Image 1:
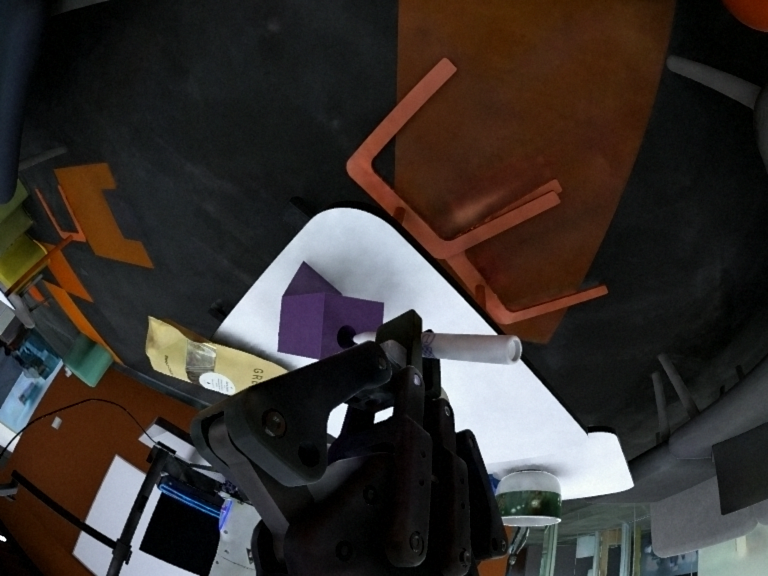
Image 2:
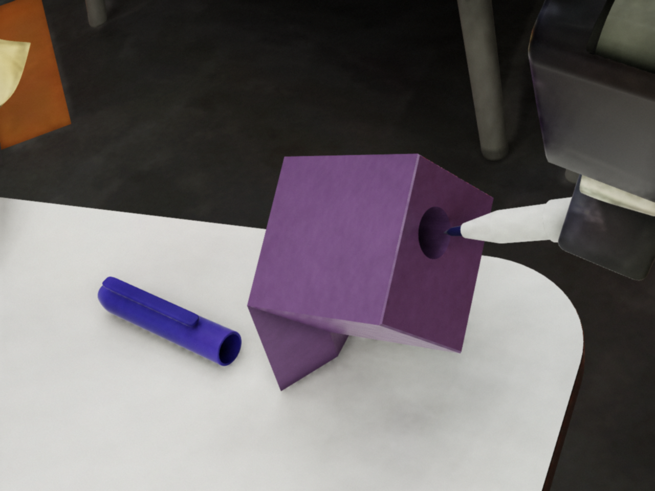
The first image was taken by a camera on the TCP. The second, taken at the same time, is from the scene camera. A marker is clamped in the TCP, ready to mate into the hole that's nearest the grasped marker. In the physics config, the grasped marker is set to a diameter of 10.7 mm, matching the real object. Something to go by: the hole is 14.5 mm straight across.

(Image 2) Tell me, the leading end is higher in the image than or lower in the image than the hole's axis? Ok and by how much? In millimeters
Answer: 0 mm
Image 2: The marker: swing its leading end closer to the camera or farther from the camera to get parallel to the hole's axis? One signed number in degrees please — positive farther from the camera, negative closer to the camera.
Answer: 1.1
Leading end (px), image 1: x=350, y=338
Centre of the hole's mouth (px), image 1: x=346, y=337
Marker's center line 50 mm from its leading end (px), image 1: x=405, y=343
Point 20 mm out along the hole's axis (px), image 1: x=369, y=338
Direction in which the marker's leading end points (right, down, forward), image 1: [-0.59, 0.07, 0.80]
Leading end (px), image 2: x=443, y=232
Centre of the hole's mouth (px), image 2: x=434, y=232
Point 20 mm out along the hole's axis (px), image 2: x=495, y=236
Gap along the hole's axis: 3 mm
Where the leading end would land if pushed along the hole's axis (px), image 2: x=434, y=232
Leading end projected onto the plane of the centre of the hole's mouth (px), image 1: x=346, y=337
